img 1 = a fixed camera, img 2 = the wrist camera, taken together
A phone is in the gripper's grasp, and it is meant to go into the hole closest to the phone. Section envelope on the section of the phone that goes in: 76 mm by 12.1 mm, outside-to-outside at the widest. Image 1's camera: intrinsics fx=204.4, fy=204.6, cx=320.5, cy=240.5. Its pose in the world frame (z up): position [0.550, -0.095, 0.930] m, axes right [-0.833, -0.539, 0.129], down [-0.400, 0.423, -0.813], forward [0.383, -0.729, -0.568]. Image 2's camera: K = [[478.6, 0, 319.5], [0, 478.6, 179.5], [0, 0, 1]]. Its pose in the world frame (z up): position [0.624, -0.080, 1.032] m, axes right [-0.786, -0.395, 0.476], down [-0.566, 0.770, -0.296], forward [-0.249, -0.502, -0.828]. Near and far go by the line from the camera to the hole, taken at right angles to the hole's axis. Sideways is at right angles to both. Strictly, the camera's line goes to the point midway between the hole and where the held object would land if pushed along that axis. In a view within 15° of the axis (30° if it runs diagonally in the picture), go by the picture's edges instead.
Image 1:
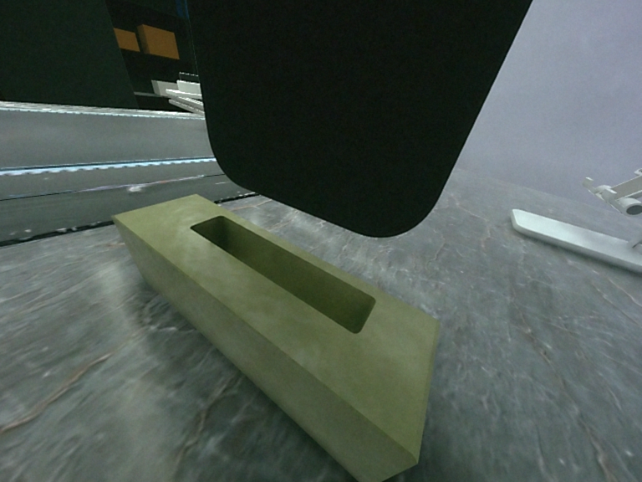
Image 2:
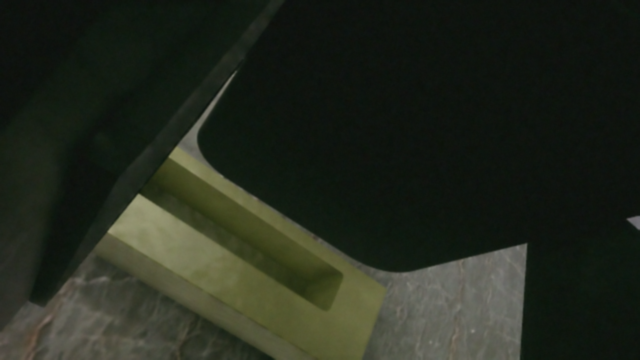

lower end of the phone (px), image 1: (301, 204)
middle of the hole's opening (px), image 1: (270, 258)
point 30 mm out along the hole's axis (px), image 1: (269, 180)
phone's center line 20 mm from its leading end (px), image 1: (306, 139)
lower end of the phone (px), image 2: (297, 205)
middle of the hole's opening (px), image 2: (245, 234)
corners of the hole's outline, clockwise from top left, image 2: (157, 149), (344, 274), (328, 314), (128, 187)
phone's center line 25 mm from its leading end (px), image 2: (336, 181)
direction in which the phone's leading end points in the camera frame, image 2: [-0.47, 0.31, 0.83]
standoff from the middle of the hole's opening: 21.5 mm
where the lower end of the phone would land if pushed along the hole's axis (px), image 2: (270, 220)
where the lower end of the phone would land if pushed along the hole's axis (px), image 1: (297, 253)
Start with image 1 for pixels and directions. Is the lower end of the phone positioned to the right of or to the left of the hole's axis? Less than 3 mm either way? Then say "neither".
right
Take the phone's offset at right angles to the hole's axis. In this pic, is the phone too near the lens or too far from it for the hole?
Too far
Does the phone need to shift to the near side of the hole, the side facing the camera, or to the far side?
near
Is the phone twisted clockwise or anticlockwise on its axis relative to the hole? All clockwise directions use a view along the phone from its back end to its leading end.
anticlockwise
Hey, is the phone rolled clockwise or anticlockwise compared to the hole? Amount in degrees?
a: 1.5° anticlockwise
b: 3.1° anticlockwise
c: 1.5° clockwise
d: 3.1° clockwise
a
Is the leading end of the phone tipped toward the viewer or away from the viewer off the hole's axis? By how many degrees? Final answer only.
1.0° toward
